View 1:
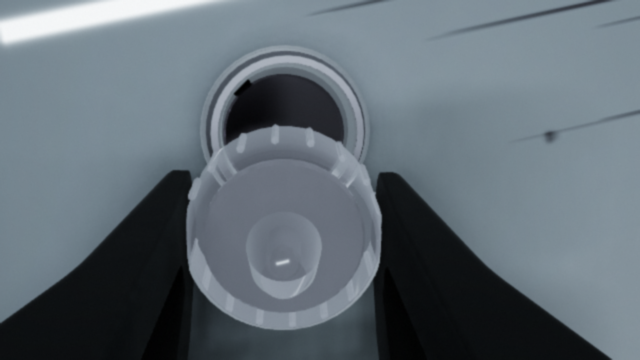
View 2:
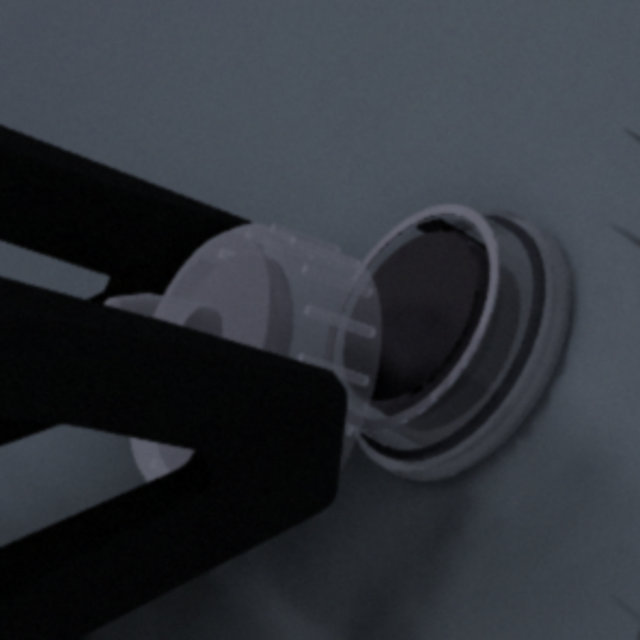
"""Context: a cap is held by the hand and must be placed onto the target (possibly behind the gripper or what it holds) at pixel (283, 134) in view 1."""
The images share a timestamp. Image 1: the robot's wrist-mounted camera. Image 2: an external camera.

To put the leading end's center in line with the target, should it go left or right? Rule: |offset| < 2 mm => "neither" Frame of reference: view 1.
neither
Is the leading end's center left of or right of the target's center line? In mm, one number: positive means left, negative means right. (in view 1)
0
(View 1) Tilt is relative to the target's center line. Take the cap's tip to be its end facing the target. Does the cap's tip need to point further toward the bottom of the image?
Yes
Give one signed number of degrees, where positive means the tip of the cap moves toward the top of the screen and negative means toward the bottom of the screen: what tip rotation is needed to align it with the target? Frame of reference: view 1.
-11
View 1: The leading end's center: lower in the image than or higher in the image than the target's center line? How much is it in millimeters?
lower, 13 mm
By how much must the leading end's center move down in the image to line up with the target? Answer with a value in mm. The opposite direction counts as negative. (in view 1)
-13
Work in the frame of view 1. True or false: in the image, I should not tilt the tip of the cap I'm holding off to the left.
False
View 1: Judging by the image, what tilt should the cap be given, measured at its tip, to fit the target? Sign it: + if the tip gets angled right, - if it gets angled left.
-3°
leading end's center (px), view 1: (284, 215)
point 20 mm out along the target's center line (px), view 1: (292, 142)
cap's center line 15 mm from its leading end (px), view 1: (283, 252)
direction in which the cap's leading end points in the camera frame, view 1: [-0.05, -0.30, 0.95]
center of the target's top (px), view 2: (405, 313)
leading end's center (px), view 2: (301, 393)
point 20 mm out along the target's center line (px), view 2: (265, 231)
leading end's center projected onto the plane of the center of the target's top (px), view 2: (327, 408)
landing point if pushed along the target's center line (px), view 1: (282, 212)
